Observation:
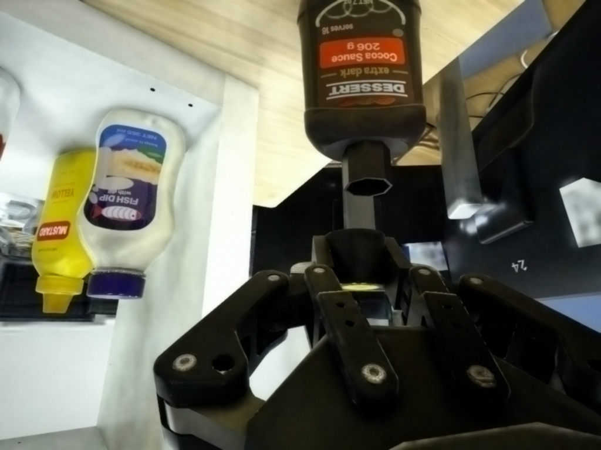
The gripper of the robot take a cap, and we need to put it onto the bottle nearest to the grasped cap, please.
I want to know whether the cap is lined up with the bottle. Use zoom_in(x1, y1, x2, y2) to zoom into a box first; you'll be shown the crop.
zoom_in(280, 170, 440, 330)
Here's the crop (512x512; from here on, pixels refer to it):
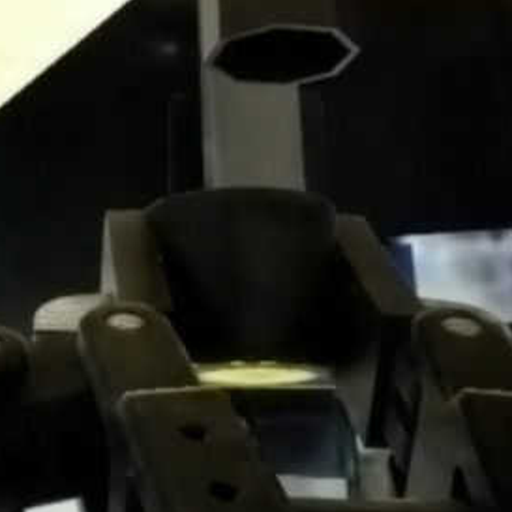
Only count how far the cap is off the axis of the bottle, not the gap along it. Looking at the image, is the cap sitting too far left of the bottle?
Yes
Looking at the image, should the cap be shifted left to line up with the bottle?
No
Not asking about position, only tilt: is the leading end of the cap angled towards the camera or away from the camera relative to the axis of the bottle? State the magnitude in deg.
0°
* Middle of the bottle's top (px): (280, 57)
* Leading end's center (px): (237, 214)
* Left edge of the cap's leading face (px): (141, 219)
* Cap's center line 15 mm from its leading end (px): (241, 304)
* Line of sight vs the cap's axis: 74°
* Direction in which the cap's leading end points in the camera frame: [0.01, -0.95, 0.31]
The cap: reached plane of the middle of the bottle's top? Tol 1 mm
No
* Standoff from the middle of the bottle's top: 2.73 cm
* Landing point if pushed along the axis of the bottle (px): (230, 64)
